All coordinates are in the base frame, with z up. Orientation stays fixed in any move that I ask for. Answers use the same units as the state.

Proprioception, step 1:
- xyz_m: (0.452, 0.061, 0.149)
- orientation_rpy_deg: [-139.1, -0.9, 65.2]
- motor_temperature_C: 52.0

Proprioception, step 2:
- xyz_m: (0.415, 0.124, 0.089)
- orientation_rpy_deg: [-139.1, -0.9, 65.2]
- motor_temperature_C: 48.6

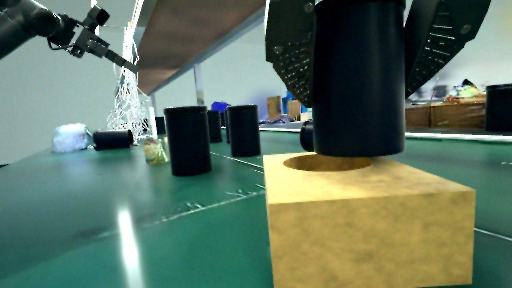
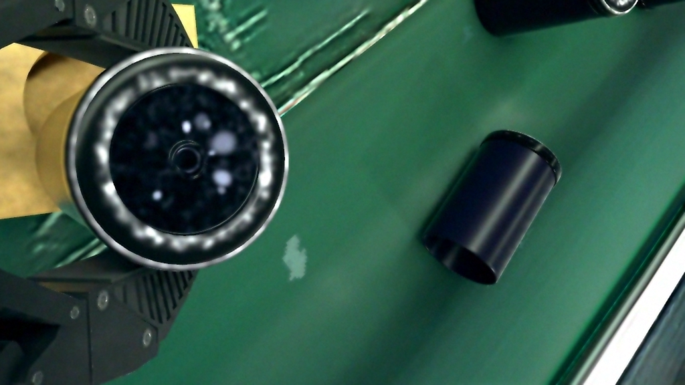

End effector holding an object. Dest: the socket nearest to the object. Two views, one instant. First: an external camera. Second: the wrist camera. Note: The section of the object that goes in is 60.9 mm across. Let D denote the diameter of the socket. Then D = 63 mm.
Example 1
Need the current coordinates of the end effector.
(0.415, 0.124, 0.089)
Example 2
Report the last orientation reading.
[-139.1, -0.9, 65.2]
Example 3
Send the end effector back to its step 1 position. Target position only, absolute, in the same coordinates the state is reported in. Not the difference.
(0.452, 0.061, 0.149)
